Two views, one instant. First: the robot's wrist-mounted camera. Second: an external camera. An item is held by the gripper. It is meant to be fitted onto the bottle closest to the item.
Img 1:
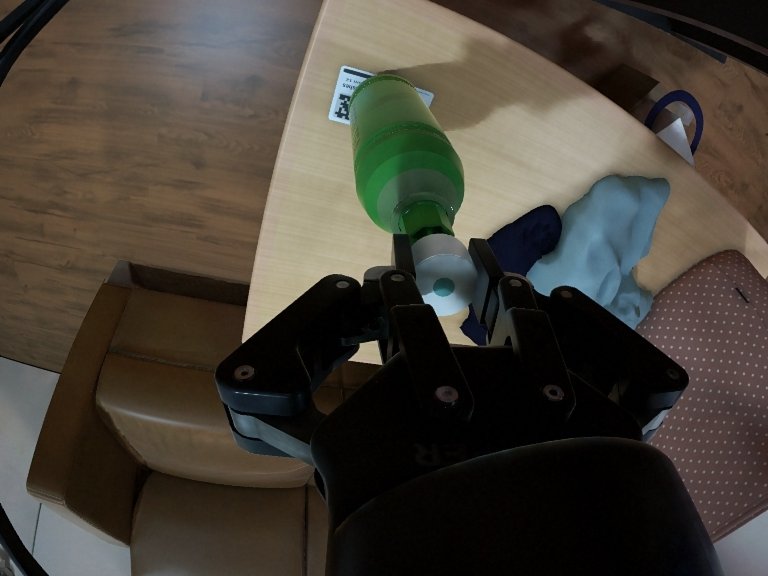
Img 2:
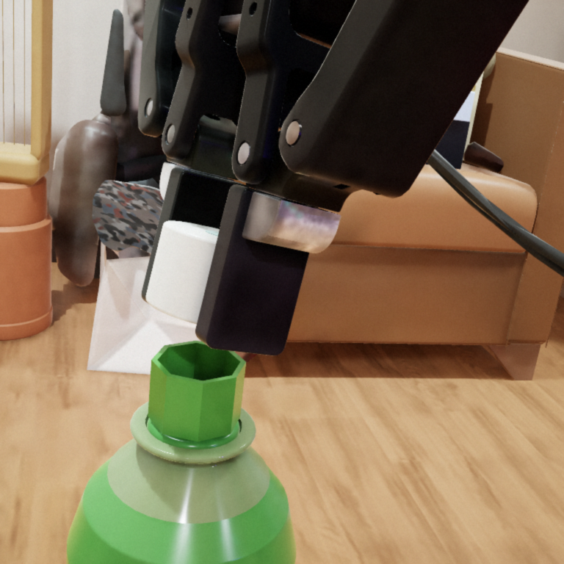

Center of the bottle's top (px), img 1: (430, 243)
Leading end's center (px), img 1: (437, 263)
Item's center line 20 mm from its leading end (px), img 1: (443, 286)
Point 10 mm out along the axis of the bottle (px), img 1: (434, 257)
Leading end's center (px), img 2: (202, 313)
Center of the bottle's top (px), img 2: (199, 360)
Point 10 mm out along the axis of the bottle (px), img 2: (202, 326)
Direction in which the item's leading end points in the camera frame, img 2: [-0.26, 0.96, 0.14]
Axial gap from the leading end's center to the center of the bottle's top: 0.0138 m
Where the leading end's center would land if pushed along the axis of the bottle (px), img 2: (198, 361)
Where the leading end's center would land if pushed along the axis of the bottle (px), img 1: (431, 244)

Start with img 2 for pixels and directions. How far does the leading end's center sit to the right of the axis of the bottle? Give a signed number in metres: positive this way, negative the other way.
-0.0001

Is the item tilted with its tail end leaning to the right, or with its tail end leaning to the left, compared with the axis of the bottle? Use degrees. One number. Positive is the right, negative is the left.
9

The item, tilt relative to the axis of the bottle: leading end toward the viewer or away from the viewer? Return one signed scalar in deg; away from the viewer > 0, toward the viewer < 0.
-11

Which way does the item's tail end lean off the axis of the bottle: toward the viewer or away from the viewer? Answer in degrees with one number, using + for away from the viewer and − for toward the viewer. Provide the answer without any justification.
11
